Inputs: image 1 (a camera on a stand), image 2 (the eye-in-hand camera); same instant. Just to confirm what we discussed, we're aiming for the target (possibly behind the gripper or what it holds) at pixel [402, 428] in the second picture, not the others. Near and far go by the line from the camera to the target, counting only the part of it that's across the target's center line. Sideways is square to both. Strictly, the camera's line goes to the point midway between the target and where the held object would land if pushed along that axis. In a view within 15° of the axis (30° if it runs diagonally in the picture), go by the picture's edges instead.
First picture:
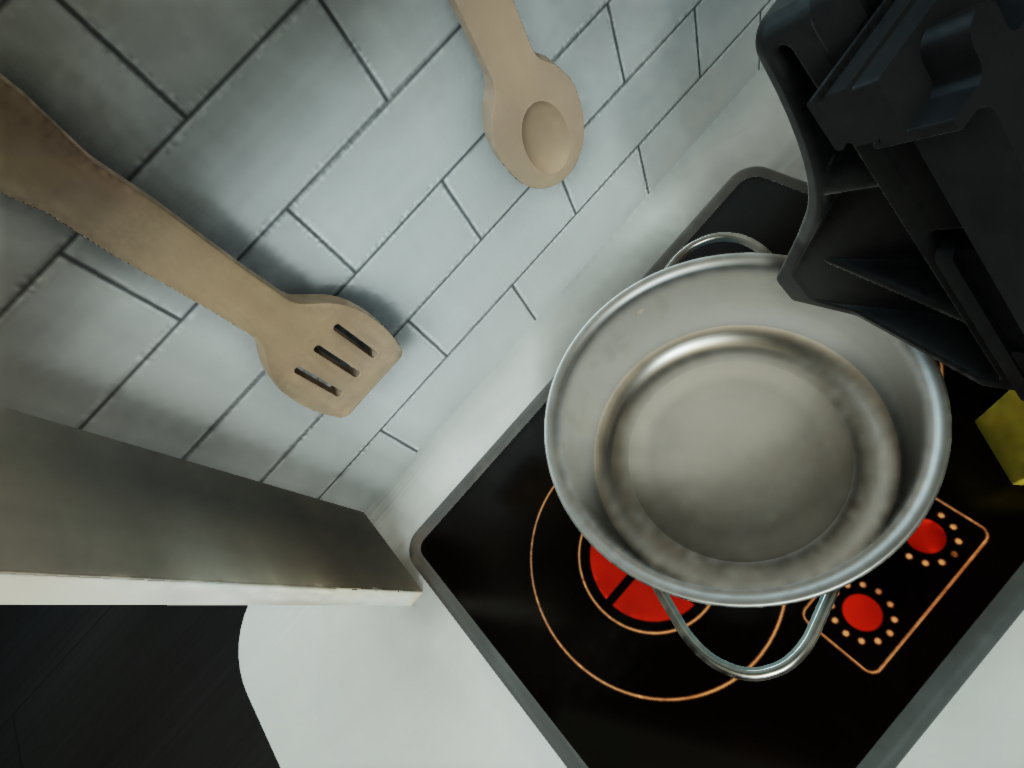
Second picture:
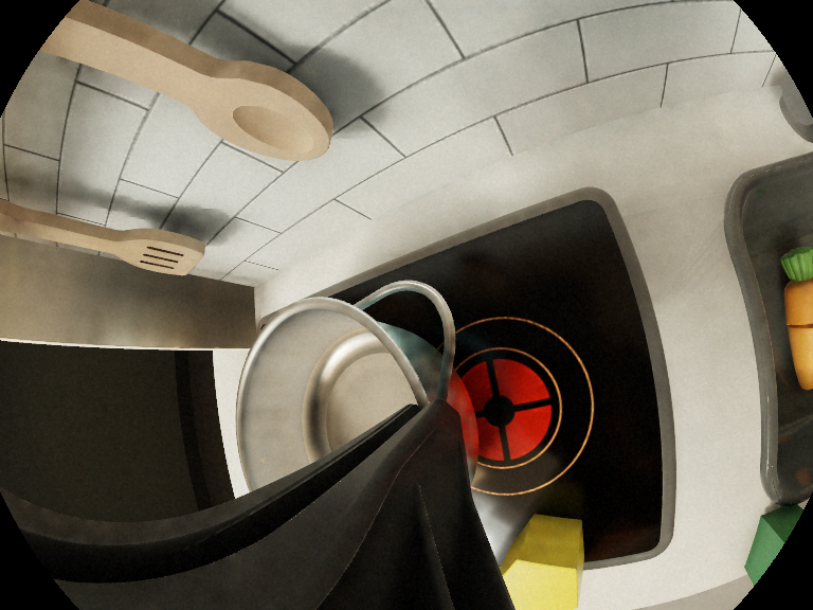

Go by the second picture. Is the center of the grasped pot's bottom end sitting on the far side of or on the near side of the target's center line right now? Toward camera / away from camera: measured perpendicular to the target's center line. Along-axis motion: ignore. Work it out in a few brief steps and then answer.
The second picture: leading end at [381, 432], target at [402, 428]
The first picture: leading end at [731, 454], target at [737, 464]
Let g be the gap along the axis, d the offset away from the second picture's camera, and s the offset downward in the second picture
s ≈ -1.9 mm
In the second picture it looks 11.0 mm out along the axis: 0.57 g + 0.82 d + 0.01 s = 11.0
In the first picture it looks 3.9 mm out along the axis: 0.25 g - 0.88 d - 0.41 s = 3.9
Solving: g = 17.3 mm, d = 1.4 mm
So: Far side

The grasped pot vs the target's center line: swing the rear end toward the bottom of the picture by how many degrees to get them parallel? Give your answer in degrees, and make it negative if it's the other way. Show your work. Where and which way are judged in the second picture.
Leading end at [381, 432]
50 mm back along its center line: [306, 448]
If it were straight, that would be at [309, 456]
The difference has a component of 8.8 px toward the top of the picture
At about 2.46 px/mm, that's 8.8 / 2.46 = 3.6 mm
Its rear end leans asin(3.6 / 50) = 4° that way, so its leading end points toward the bottom of the picture
So: 4

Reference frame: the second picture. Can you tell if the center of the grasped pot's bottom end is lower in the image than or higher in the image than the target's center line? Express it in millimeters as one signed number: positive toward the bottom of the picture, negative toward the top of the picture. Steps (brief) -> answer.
Leading end at [381, 432], target at [402, 428]
Gap along the axis ≈ 17.3 mm
Pushed straight on, it lands at [399, 425]
Its miss has a component of 3.2 px toward the top of the picture
Scale that way ≈ 1.74 px/mm
Offset = 3.2 / 1.74 = 1.8 mm
So: -1.8
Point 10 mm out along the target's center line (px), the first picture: [737, 458]
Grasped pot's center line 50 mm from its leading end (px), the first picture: [716, 409]
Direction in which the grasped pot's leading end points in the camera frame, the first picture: [0.43, 0.41, 0.81]
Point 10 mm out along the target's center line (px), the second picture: [393, 431]
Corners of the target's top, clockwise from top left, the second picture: [259, 325], [597, 194], [659, 549], [293, 527]
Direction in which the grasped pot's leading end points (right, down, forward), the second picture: [0.54, 0.18, 0.82]
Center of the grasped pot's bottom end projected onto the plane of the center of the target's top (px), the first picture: [732, 465]
